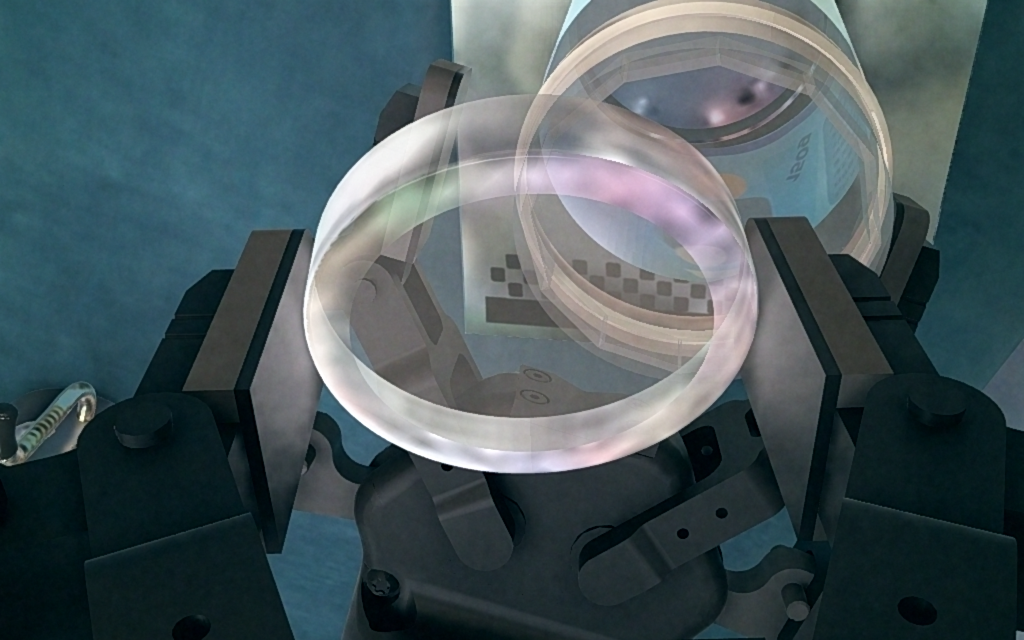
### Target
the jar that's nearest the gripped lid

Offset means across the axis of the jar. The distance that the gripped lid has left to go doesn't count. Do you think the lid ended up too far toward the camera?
No
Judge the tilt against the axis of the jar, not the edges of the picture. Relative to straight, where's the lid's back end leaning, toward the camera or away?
It's leaning away from the camera.
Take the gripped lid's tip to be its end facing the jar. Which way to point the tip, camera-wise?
Away from the camera.
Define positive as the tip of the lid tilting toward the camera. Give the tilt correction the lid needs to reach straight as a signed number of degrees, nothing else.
-11.1
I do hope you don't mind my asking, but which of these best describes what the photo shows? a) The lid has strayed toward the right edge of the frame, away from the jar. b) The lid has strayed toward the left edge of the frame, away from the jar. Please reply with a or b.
b
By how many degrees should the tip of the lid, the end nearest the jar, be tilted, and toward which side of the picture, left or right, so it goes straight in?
10.2° to the right
